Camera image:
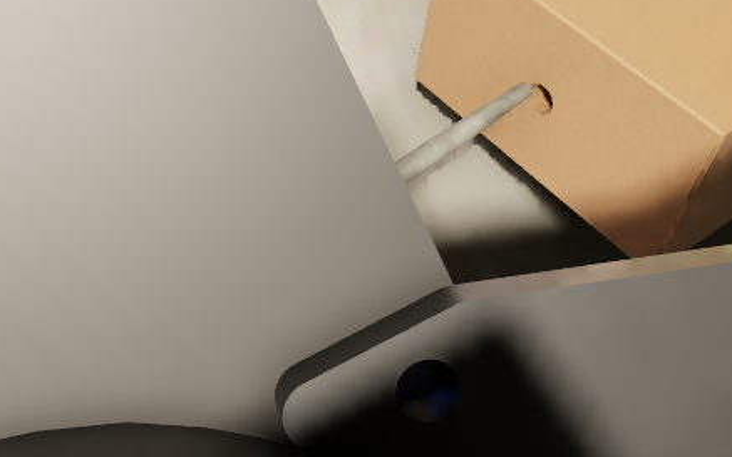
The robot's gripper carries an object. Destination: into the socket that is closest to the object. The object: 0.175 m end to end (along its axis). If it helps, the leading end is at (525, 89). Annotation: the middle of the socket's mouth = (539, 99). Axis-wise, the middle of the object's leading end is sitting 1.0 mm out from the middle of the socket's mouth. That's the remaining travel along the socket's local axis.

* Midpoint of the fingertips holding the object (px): (132, 353)
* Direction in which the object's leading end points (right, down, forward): [0.79, -0.52, 0.33]
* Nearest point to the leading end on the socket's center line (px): (535, 101)
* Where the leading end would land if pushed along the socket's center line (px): (529, 87)

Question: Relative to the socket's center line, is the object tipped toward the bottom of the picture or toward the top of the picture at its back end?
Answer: Down

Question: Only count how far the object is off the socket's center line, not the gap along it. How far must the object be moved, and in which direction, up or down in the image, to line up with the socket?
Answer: 2.7 mm down

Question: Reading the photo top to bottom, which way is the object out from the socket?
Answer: Toward the top

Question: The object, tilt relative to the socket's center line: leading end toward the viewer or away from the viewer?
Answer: Toward

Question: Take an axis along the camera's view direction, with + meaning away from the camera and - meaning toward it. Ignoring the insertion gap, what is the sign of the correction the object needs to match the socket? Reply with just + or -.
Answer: -

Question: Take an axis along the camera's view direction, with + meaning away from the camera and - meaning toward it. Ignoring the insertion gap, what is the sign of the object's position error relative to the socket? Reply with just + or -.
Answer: +
